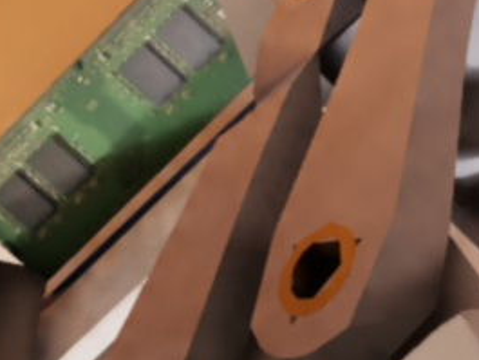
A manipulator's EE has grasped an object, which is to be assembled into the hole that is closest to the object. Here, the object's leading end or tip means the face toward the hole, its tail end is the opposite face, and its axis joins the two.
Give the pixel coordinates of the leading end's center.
(164, 167)
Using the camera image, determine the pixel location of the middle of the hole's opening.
(177, 178)
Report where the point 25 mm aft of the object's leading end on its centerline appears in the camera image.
(74, 86)
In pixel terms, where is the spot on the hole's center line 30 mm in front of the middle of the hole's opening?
(69, 78)
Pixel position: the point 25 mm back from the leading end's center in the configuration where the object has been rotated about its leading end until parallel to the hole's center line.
(75, 85)
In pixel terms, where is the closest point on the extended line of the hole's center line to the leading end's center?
(167, 169)
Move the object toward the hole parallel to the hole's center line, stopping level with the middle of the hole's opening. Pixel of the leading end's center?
(173, 175)
